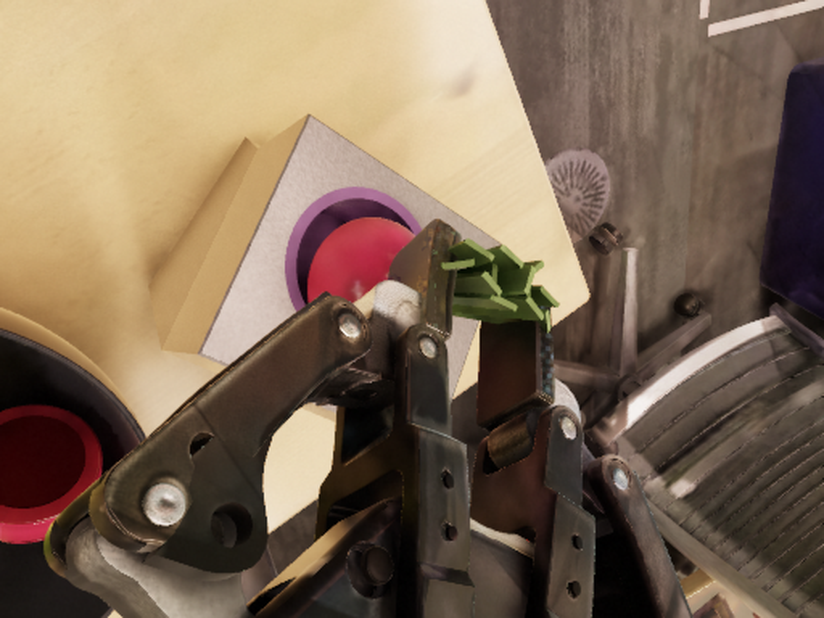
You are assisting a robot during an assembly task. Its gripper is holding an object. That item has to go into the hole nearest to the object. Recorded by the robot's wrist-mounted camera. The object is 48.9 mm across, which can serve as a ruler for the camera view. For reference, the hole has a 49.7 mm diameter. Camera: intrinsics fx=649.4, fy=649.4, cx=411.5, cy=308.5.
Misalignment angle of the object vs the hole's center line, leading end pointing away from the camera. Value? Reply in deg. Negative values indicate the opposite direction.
2

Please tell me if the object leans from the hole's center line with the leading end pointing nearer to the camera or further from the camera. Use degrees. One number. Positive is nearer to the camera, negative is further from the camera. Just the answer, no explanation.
-2

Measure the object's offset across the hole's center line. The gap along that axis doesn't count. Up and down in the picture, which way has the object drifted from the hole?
Down
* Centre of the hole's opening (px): [364, 270]
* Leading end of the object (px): [374, 290]
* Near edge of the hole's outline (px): [297, 279]
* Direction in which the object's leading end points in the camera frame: [-0.51, 0.01, 0.86]
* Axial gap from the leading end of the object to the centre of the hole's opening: 5 mm
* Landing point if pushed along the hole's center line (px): [367, 291]
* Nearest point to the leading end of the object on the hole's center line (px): [371, 269]
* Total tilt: 2°
